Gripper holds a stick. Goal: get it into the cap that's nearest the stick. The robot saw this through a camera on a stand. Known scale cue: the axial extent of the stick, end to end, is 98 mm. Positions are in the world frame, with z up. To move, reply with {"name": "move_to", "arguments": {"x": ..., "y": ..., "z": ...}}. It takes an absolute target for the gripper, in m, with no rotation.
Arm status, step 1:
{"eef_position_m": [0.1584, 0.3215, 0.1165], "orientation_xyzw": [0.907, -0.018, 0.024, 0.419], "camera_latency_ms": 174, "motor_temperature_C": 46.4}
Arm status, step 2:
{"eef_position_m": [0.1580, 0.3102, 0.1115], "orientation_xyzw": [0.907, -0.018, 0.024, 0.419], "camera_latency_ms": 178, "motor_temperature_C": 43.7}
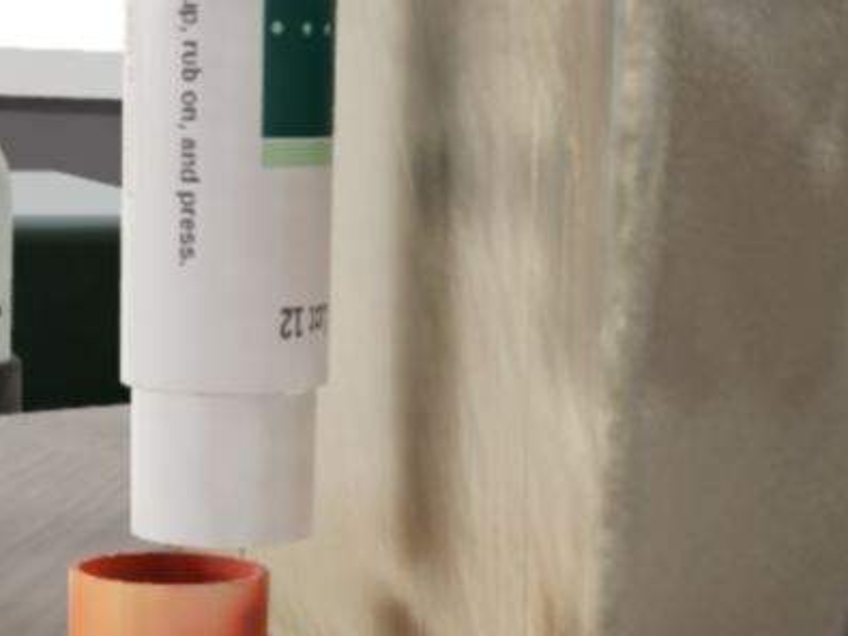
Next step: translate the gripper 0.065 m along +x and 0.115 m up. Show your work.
Now at [0.1580, 0.3102, 0.1115]
Move by [0.0650, 0.0000, 0.1150]
x: 0.1580 + 0.0650 = 0.2230
y: 0.3102 + 0.0000 = 0.3102
z: 0.1115 + 0.1150 = 0.2265
Answer: {"name": "move_to", "arguments": {"x": 0.2230, "y": 0.3102, "z": 0.2265}}

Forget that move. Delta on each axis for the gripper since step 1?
[-0.0004, -0.0113, -0.0050]
